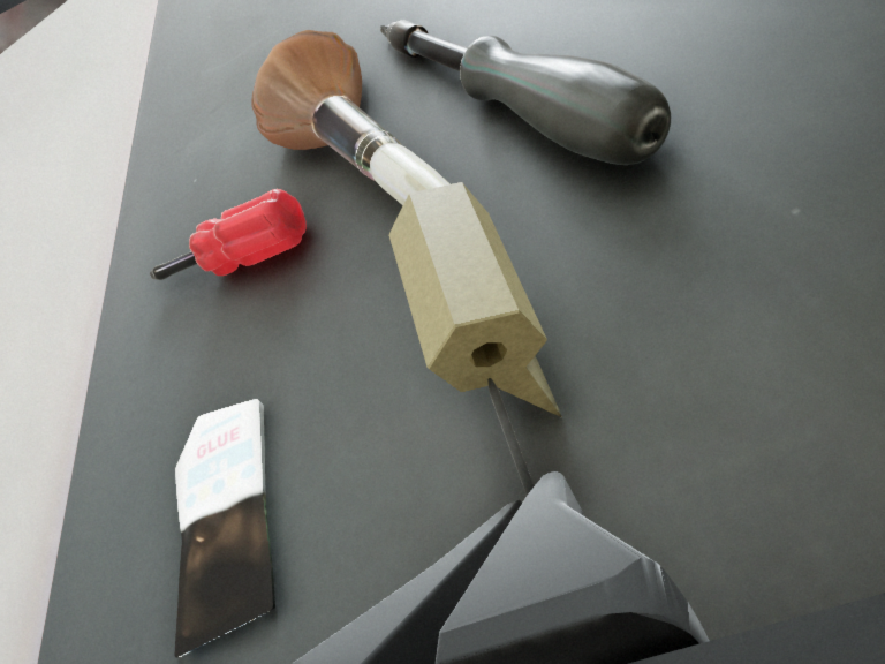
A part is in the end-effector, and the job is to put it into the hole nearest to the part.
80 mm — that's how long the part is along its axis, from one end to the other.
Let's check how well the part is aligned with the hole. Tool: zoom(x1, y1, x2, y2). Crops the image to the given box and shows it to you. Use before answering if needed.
zoom(360, 290, 600, 530)
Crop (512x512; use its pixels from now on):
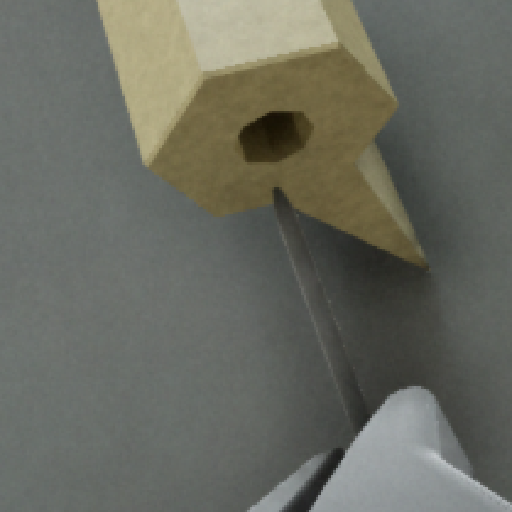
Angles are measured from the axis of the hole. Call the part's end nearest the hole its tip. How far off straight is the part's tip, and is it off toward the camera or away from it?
14°, toward the camera
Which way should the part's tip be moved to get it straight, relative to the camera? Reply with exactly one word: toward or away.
away
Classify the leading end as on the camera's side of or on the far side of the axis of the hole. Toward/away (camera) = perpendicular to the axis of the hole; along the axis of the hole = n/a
Far side
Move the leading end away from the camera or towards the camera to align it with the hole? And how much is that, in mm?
Towards, 4.9 mm
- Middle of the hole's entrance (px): [274, 137]
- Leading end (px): [275, 187]
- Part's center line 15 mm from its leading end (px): [326, 326]
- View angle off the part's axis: 70°
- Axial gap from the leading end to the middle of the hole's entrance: 2.4 mm
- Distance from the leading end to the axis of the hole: 5.2 mm
